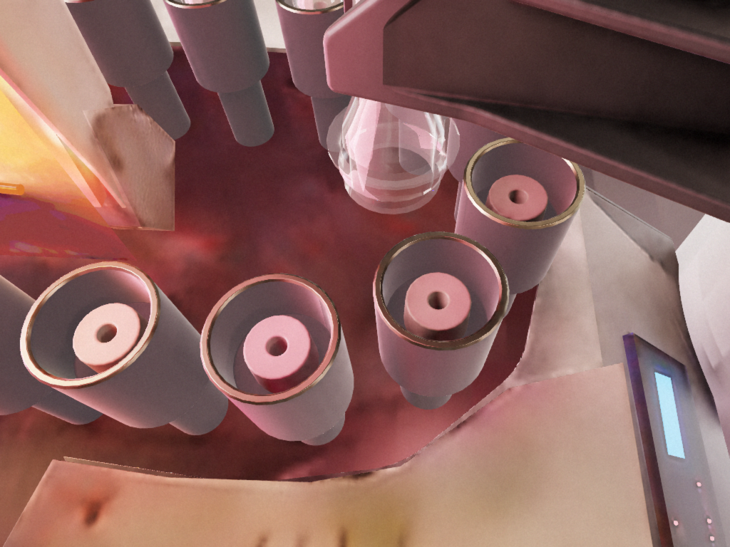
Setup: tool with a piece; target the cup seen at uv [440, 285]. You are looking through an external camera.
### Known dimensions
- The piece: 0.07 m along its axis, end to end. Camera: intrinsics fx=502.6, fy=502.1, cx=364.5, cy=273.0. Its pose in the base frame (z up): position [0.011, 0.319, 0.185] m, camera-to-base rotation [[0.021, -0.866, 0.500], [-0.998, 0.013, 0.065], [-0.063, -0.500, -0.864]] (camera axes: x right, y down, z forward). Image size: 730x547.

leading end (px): (391, 176)
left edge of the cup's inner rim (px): (381, 282)
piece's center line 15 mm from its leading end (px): (393, 132)
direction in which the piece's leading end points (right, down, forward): [0.03, 0.53, 0.85]
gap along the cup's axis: 27.6 mm
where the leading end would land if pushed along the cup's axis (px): (393, 236)
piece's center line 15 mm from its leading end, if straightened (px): (390, 133)
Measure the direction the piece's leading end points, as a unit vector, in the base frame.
[-0.03, 0.04, -1.00]
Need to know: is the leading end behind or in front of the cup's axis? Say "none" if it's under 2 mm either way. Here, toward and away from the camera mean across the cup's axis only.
behind
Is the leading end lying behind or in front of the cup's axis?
behind
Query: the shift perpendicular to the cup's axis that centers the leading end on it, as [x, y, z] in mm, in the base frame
[-17.5, -13.4, 0.0]
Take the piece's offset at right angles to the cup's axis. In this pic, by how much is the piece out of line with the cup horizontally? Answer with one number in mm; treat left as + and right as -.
+14.6 mm
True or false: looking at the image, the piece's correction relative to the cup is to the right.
True
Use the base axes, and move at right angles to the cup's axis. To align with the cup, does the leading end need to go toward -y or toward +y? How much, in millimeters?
-y, 13.4 mm
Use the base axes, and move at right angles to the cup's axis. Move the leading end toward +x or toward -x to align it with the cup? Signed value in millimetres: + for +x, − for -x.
-17.5
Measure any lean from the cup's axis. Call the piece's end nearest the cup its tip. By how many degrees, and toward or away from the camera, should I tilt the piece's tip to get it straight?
2.0 degrees, away from the camera.
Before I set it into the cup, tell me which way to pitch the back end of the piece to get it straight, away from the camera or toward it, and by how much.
Toward the camera by 2.0°
